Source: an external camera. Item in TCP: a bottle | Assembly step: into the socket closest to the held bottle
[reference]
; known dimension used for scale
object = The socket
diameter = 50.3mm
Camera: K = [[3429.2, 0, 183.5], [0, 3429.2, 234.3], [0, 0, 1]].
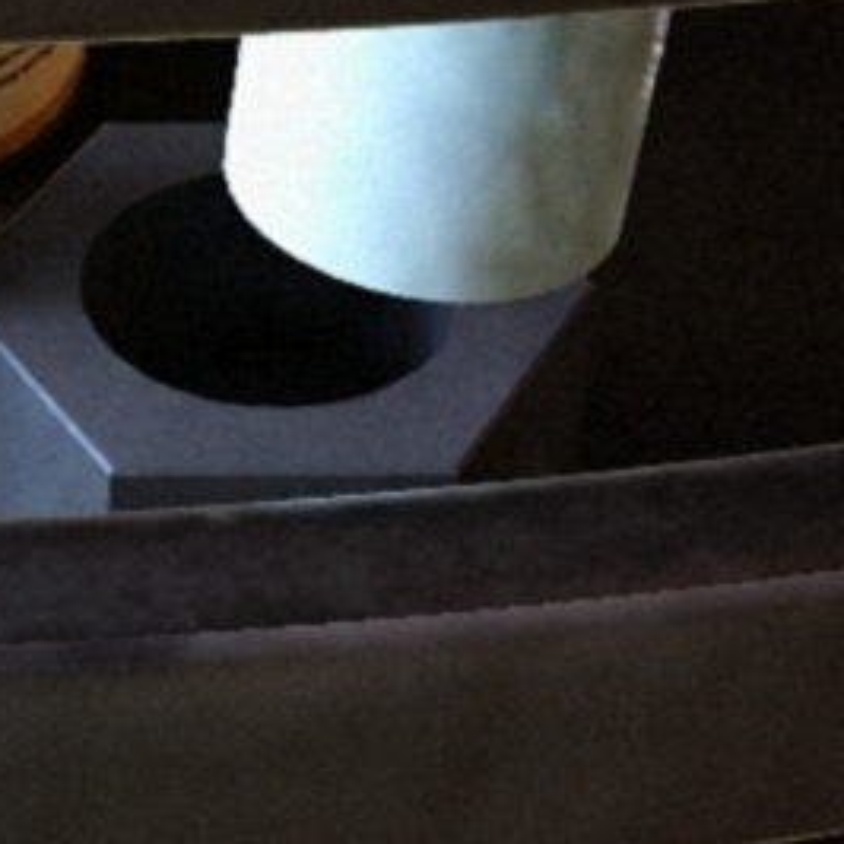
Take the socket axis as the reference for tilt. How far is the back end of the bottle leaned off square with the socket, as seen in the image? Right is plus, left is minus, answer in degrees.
6°

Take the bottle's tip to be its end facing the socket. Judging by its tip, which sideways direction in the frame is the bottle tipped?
Left

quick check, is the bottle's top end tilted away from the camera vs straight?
yes

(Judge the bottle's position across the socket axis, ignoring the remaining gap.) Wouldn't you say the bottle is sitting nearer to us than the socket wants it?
Yes

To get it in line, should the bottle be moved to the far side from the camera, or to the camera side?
To the far side from the camera, 18.8 mm.

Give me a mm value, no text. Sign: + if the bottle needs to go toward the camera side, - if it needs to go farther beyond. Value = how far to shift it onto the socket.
-18.8

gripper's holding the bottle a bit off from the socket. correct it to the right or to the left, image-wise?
to the left

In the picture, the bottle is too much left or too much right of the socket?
Too much right
